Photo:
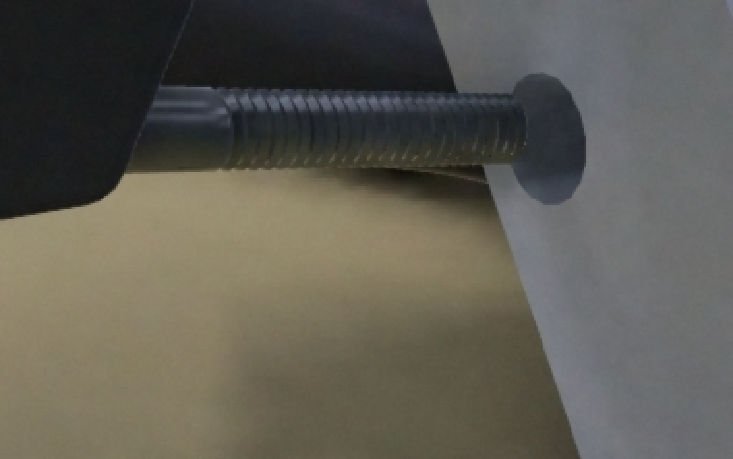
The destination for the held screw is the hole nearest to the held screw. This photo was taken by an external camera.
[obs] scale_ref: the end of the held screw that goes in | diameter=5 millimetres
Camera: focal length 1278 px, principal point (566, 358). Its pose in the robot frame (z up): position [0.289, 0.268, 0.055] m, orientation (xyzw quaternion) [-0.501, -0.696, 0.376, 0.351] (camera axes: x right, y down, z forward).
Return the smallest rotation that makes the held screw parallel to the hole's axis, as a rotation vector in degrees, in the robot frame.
[4, 5, 0]
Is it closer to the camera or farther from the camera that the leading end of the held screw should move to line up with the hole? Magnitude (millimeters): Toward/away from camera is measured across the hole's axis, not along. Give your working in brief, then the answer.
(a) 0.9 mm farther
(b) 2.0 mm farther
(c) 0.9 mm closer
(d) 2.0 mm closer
Leading end at (510, 128), hole at (543, 139)
Gap along the axis ≈ 1.3 mm
Pushed straight in, it lands at (524, 126)
Its miss has a component of 17.2 px farther from the camera
Scale that way ≈ 8.49 px/mm
Offset = 17.2 / 8.49 = 2.0 mm
So: d
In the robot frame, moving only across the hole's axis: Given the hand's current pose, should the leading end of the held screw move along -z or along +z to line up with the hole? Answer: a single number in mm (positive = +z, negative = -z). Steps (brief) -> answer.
Move down in the image ≈ 1.1 mm, along [0.23, 0.32, -0.92]
Move farther from the camera ≈ -2.0 mm, along [-0.54, -0.74, -0.40]
z: 1.1 × -0.92 + -2.0 × -0.4 = -0.2 mm
So: -0.2
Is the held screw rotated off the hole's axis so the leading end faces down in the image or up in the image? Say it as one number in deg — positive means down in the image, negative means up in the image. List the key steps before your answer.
Leading end at (510, 128)
20 mm back along its center line: (255, 129)
If it were straight, that would be at (252, 166)
The difference has a component of 35.5 px up in the image
At about 16.6 px/mm, that's 35.5 / 16.6 = 2.1 mm
Its back end leans asin(2.1 / 20) = 6° that way, so its leading end points down in the image
So: 6
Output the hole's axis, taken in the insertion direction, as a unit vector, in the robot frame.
[-0.81, 0.59, 0.00]
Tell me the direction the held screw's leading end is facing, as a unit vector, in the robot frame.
[-0.80, 0.58, -0.12]
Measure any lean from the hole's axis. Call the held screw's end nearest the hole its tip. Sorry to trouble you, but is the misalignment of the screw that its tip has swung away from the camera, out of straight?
Yes
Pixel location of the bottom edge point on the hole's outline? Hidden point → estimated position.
(553, 206)
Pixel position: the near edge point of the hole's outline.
(585, 133)
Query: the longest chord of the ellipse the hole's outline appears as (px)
134
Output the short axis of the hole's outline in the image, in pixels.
80
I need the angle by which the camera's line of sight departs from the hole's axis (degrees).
52
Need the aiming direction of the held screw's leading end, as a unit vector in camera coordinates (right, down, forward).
[0.75, -0.12, 0.65]
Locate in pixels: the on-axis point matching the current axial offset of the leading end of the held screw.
(529, 141)
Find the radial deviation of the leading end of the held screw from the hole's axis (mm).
2.3
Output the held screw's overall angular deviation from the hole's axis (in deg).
7
